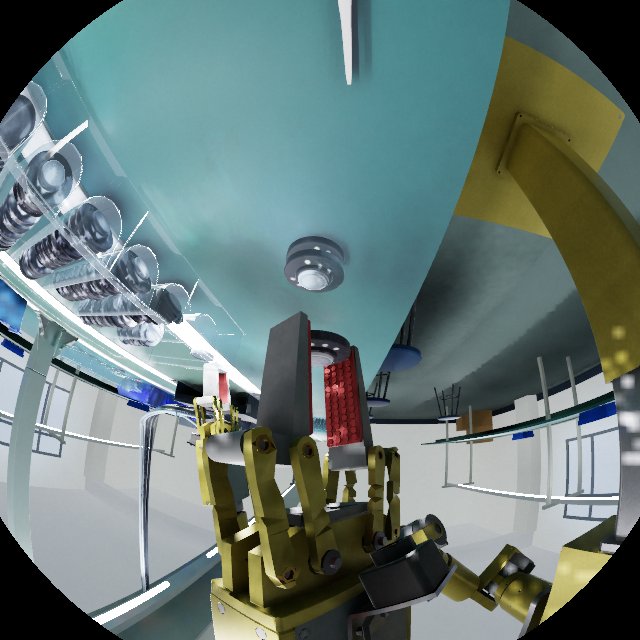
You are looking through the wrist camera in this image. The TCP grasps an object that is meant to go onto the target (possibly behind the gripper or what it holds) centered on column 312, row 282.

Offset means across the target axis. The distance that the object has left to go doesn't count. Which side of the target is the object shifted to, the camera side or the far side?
The far side, 10 mm.

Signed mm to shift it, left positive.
7 mm

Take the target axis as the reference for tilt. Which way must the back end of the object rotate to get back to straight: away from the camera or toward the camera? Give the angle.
Away from the camera, 3°

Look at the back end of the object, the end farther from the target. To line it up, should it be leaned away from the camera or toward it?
Away

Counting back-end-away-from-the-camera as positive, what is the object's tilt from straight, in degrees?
-3 degrees

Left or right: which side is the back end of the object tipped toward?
Right

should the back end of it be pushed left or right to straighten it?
left

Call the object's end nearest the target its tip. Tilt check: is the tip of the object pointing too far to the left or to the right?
left
